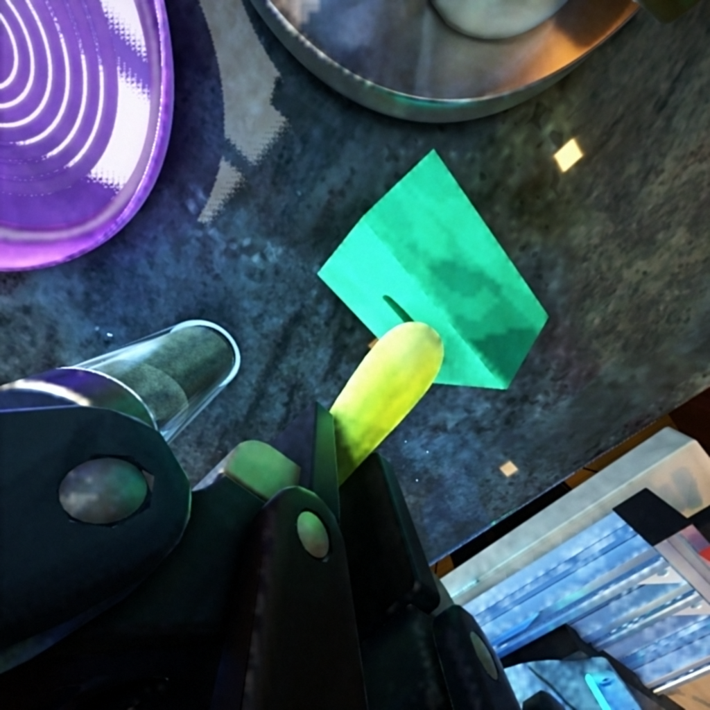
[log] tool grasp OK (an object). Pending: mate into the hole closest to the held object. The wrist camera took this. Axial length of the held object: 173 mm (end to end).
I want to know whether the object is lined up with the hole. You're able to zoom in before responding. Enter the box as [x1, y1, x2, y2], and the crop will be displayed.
[280, 170, 620, 510]
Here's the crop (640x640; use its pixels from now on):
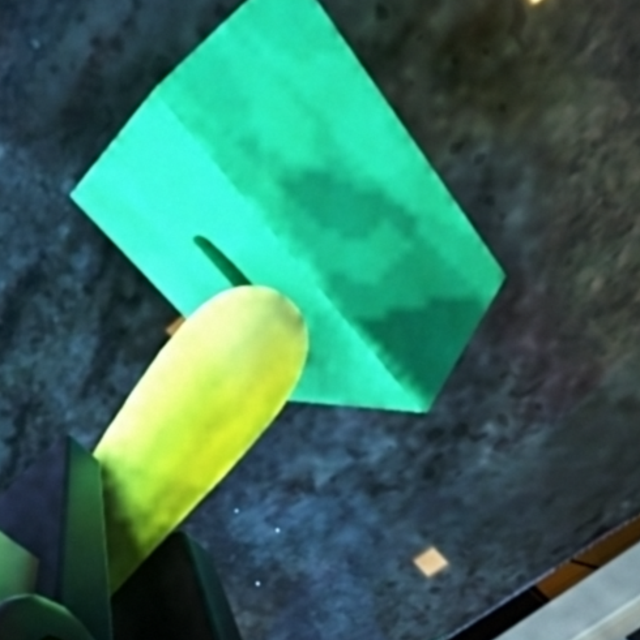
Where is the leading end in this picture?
(286, 301)
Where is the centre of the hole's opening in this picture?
(234, 275)
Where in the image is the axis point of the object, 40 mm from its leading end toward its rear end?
(138, 501)
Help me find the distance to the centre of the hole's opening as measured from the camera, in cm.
10.4 cm
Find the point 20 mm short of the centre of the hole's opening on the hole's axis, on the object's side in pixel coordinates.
(176, 346)
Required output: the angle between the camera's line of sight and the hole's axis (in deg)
60.0°
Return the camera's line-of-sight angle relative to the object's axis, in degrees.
67.4°
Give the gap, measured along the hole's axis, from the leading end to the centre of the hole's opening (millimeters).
8.1 mm
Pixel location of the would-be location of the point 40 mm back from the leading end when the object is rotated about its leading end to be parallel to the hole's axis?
(136, 500)
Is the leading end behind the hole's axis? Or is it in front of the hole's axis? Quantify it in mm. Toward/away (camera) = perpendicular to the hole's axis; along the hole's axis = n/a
In front, 17.3 mm
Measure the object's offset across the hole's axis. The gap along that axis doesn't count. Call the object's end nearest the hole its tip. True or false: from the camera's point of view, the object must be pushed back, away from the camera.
True
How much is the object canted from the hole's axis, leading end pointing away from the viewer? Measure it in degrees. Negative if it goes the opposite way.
-8.5
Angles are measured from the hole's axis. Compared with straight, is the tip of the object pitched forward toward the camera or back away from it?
The tip is pitched forward toward the camera.
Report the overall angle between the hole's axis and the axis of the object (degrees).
8.6°
